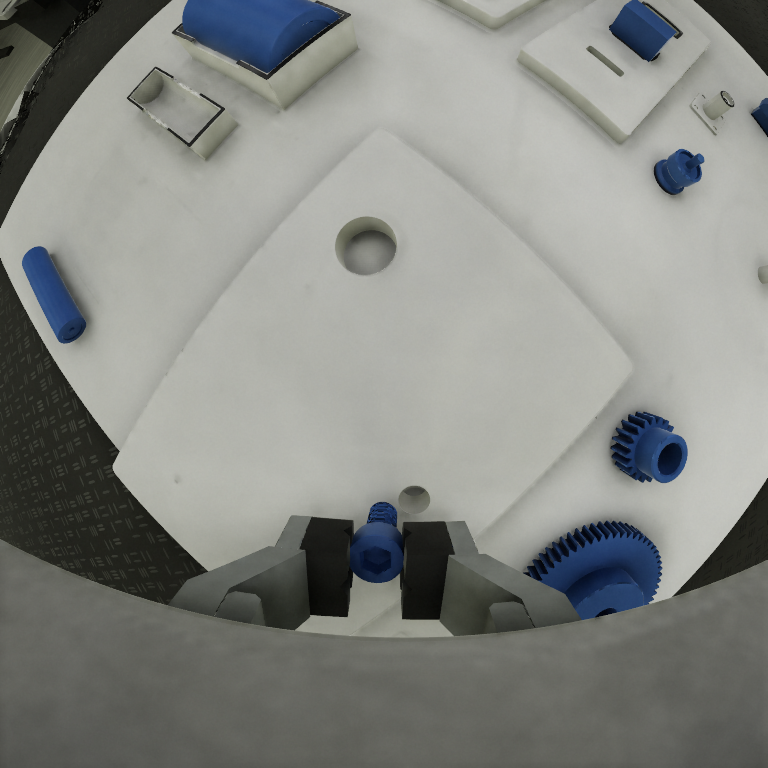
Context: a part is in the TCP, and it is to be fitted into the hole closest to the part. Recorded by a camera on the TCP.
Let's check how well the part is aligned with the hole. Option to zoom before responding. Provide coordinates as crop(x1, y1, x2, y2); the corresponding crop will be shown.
crop(350, 450, 490, 590)
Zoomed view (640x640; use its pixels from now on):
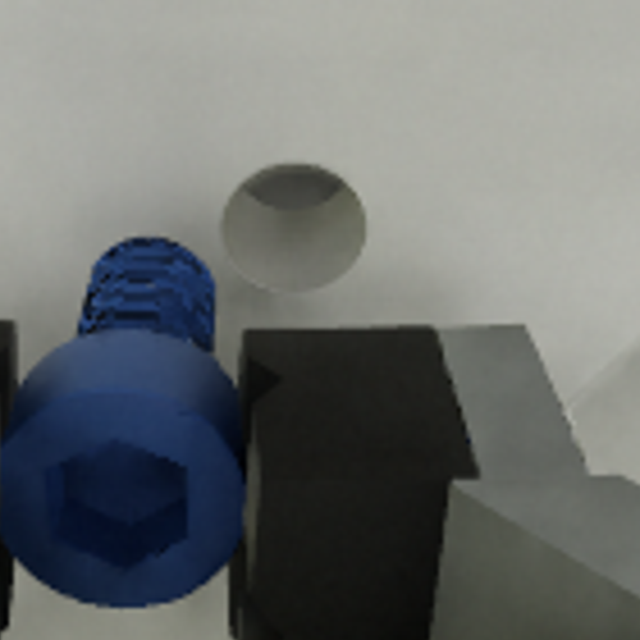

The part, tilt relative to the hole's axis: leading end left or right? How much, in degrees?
0°

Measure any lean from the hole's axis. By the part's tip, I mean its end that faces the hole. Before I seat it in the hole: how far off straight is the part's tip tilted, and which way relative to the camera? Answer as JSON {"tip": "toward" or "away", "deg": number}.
{"tip": "away", "deg": 4}

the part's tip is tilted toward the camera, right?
no

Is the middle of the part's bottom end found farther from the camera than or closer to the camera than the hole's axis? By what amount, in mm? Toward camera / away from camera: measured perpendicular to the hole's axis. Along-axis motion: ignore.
Farther, 4 mm

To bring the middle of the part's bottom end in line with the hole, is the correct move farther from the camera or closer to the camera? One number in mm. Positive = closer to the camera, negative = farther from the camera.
4
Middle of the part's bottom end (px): (152, 292)
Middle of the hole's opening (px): (293, 230)
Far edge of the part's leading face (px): (148, 351)
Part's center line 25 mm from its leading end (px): (123, 476)
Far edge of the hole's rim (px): (288, 293)
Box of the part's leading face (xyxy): [89, 234, 216, 350]
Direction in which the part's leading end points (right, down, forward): [0.06, -0.04, 1.00]
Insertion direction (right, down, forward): [0.07, -0.11, 0.99]
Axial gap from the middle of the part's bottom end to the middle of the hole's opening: 1 mm
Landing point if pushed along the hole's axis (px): (154, 282)
